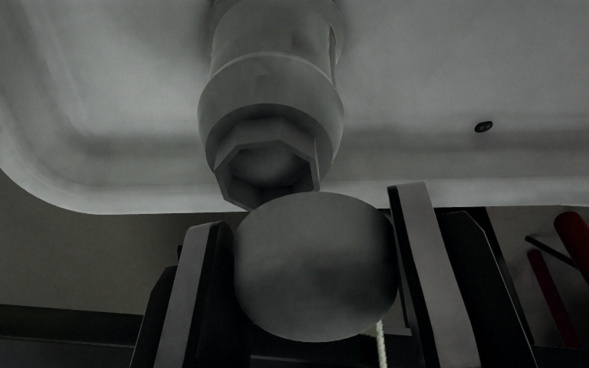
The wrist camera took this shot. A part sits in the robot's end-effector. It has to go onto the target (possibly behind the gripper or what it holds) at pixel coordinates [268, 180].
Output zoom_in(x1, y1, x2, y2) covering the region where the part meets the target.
zoom_in(150, 58, 460, 368)
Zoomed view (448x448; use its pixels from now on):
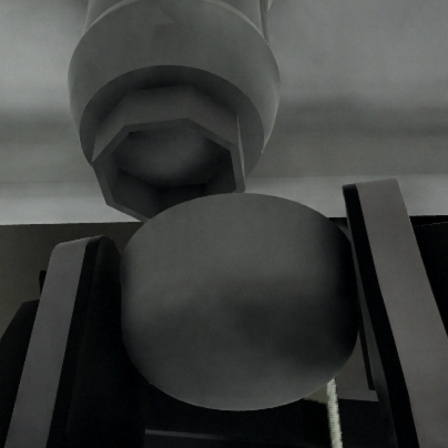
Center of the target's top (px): (170, 177)
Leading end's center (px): (238, 279)
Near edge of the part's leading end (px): (243, 192)
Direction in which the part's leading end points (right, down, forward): [0.01, -0.67, 0.74]
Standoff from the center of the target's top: 24.4 mm
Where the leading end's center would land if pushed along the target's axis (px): (232, 153)
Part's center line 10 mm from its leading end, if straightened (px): (240, 344)
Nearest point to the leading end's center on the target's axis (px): (163, 302)

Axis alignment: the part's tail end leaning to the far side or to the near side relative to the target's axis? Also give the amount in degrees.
Near side, 2°

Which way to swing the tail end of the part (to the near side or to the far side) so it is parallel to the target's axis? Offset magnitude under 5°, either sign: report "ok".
ok

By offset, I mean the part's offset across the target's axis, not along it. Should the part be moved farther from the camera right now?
Yes

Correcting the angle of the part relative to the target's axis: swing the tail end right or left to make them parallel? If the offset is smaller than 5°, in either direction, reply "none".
none
